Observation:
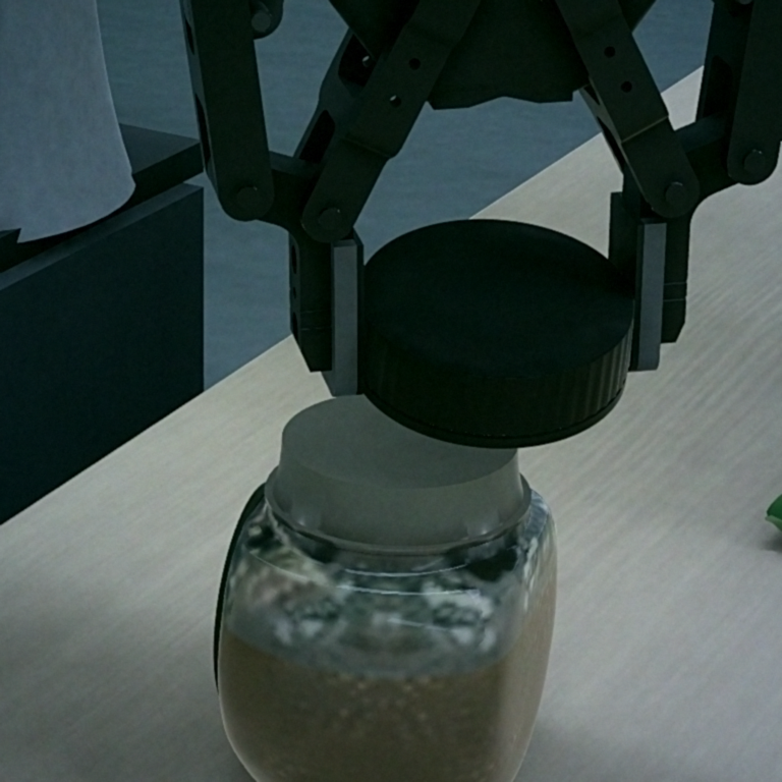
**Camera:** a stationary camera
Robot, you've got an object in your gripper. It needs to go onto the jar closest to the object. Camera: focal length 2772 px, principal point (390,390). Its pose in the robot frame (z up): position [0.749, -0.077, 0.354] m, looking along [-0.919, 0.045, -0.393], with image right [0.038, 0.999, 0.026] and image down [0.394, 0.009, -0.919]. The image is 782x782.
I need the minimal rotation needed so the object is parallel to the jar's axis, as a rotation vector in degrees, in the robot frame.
[1, -14, 0]
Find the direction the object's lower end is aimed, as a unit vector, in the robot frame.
[-0.24, -0.02, -0.97]
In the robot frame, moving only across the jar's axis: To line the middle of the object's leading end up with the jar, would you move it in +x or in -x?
+x
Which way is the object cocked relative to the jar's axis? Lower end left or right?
Left
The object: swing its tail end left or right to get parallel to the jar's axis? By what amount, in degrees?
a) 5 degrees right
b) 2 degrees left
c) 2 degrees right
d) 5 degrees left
b
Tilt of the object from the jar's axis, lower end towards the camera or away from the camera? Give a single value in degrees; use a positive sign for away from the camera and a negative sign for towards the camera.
14
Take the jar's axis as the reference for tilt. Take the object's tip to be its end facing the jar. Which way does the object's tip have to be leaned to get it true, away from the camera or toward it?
Toward
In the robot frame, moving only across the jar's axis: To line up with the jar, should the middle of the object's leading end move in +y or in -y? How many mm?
-y, 20 mm
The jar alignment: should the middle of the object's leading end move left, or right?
Left
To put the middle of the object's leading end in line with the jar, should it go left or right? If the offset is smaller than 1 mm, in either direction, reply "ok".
Left
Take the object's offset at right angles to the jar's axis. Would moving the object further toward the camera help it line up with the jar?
Yes
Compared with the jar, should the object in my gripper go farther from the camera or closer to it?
It should go closer to the camera.
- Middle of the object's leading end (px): (488,364)
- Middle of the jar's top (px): (400,438)
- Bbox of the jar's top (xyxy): [282, 391, 519, 488]
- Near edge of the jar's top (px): (396,489)
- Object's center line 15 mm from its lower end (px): (493,310)
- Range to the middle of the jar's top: 64.0 cm
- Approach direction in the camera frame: [-0.03, 0.92, 0.39]
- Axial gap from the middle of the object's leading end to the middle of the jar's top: 18 mm
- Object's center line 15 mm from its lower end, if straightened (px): (491,303)
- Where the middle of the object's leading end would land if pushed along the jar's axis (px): (485,437)
